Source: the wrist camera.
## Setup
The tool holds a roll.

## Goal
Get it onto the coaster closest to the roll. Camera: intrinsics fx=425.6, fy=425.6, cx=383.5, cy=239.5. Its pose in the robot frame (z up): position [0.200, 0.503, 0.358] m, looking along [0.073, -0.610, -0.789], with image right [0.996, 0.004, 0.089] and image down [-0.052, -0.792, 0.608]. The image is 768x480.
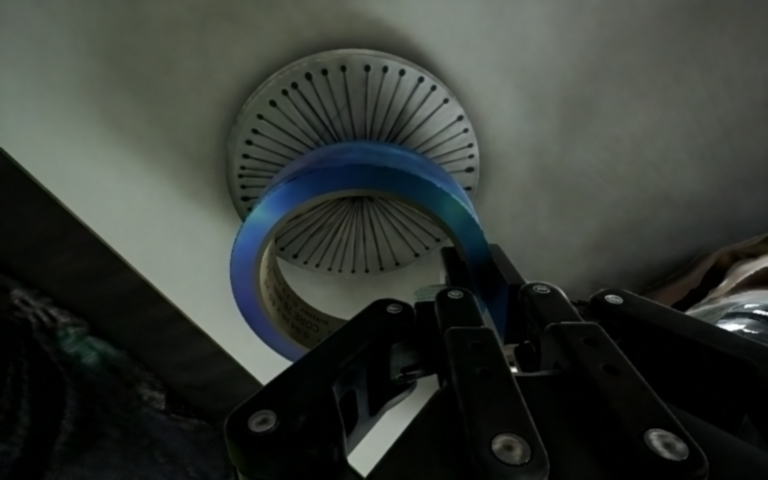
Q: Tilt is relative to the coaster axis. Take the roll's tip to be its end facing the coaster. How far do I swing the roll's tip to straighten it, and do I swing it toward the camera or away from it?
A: 7°, toward the camera

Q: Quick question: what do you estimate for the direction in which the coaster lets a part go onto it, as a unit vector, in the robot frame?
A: [0.00, 0.00, -1.00]

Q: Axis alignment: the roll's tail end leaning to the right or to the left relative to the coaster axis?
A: Left

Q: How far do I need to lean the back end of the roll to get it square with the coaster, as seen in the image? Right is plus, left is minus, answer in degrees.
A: 5°

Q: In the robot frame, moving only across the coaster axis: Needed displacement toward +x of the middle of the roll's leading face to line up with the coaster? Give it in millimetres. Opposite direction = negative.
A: -2.0

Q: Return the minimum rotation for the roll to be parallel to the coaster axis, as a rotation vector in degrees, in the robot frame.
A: [7, 5, 0]

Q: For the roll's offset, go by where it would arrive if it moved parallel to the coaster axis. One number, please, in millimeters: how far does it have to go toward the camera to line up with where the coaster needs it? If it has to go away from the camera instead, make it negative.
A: +24.4 mm

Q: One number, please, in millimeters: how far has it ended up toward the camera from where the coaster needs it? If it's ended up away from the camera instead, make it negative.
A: -24.4 mm

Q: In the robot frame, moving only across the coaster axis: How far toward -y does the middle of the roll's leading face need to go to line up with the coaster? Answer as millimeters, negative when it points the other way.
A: -24.4

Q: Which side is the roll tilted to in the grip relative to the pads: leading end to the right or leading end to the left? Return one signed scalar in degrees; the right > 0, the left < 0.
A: 0

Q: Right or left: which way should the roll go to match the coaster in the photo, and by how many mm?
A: Left, 1.2 mm

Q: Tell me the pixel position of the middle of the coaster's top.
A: (356, 185)

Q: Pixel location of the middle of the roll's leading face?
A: (364, 252)

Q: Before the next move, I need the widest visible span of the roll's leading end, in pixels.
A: 232

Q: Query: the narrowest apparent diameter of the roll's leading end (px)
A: 198

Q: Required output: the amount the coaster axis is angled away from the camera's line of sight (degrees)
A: 30

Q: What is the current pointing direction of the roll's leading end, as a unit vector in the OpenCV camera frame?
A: [0.00, -0.51, 0.86]

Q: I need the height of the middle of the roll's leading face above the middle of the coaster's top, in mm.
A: 13.8

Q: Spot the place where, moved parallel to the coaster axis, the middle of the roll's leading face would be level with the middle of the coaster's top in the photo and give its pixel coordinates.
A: (362, 233)

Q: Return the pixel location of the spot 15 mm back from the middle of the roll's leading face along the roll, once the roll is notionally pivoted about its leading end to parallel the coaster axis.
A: (366, 277)
